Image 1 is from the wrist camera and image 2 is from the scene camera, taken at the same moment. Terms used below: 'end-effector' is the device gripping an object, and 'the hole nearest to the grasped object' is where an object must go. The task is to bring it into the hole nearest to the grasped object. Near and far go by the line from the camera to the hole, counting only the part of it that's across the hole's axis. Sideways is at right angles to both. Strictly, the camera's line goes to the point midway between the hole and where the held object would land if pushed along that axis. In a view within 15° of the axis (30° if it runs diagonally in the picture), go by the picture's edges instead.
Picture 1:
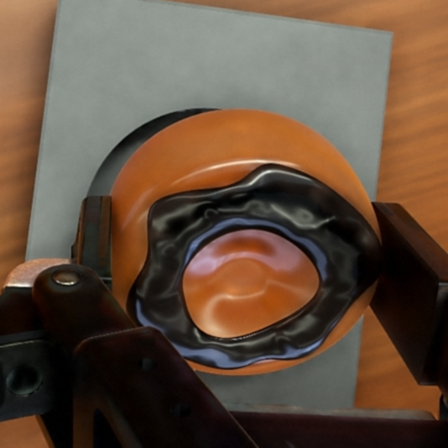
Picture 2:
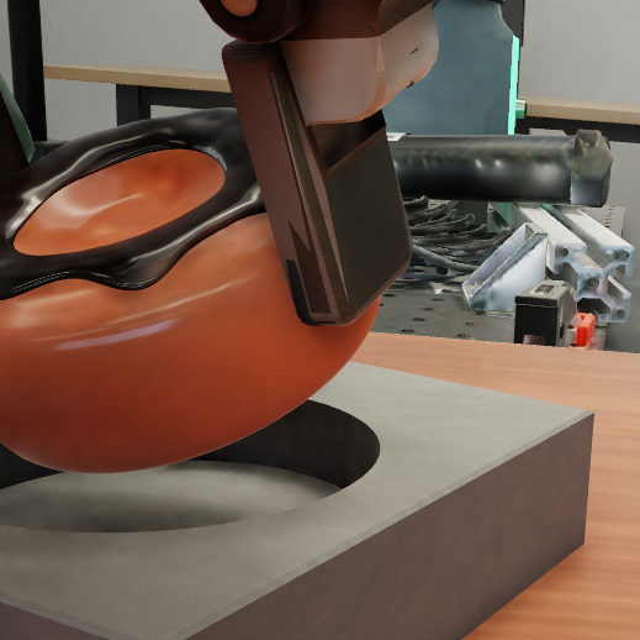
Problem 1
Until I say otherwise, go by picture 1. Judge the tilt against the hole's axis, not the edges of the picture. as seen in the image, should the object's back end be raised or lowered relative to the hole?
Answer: it should be raised.
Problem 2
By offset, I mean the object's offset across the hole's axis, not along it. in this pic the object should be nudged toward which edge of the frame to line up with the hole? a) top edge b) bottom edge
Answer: b
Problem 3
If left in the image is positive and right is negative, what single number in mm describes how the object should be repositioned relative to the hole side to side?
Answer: +2.3 mm
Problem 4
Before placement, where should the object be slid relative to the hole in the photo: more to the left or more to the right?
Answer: It should be slid more to the left.
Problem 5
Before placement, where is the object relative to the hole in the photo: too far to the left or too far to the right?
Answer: It's too far to the right.
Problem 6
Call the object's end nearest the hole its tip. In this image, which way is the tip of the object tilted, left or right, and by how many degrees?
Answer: Right, 5.9 degrees
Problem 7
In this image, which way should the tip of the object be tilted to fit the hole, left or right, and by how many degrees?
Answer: Left, 5.9 degrees
